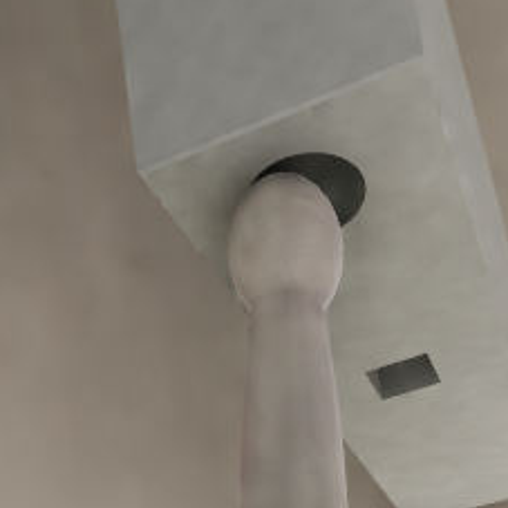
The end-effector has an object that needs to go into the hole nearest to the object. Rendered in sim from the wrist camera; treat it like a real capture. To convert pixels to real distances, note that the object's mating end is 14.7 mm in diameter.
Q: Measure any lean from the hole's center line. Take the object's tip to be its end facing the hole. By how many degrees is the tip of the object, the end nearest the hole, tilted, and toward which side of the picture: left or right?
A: 6° to the right

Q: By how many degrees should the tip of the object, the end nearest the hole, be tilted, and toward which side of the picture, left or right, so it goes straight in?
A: 6° to the left

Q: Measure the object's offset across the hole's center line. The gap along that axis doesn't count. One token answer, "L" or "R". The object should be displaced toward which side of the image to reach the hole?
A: R

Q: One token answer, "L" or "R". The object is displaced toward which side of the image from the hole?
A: L

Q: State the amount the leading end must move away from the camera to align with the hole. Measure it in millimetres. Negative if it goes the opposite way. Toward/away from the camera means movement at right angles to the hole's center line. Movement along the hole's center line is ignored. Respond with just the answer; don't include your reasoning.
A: 4.4

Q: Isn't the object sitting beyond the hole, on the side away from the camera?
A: No

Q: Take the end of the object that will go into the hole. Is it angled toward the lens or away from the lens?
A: Toward the lens

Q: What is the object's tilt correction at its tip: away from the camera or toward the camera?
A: The tip needs 2° away from the camera.

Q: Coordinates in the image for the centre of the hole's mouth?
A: (305, 199)

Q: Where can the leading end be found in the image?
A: (284, 182)

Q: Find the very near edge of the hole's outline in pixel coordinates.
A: (299, 153)

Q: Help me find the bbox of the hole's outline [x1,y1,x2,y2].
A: [244, 152, 365, 240]

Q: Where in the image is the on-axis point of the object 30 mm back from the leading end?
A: (289, 406)

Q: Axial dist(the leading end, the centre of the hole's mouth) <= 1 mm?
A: Yes

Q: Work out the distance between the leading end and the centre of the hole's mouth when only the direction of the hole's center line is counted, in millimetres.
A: 0.5 mm

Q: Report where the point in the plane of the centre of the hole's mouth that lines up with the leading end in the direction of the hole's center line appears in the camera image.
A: (283, 178)

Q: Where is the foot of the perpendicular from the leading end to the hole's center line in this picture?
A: (305, 202)

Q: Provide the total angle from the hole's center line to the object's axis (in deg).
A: 7°
